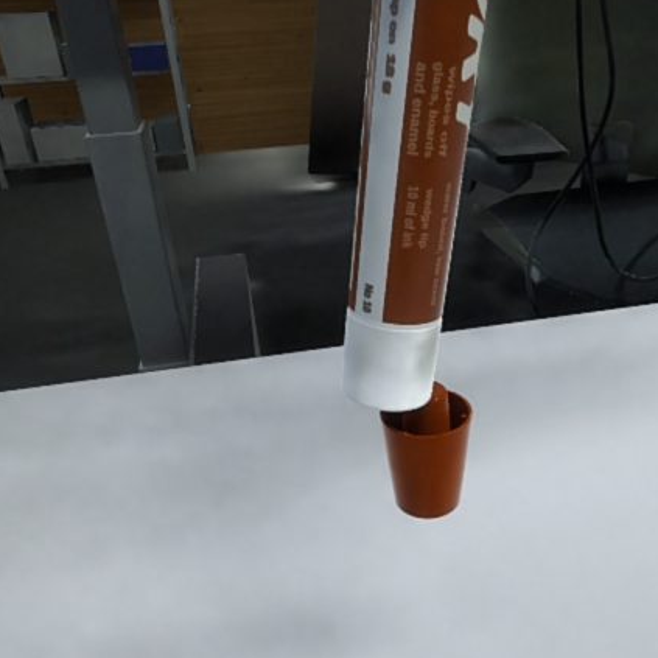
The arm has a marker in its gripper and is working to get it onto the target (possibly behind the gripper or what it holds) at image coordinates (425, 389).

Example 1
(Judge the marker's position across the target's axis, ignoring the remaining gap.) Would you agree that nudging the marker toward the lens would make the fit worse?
Yes
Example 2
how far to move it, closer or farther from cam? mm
farther, 4 mm
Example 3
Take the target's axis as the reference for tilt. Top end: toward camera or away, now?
away
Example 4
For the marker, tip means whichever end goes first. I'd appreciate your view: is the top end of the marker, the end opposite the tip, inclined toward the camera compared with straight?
No
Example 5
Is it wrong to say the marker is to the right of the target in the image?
Yes
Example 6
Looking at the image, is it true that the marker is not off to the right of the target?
Yes
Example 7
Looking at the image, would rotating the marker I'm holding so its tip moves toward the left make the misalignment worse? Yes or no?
Yes
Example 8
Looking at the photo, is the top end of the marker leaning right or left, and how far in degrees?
Right, 8°
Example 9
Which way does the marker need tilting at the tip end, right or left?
Right
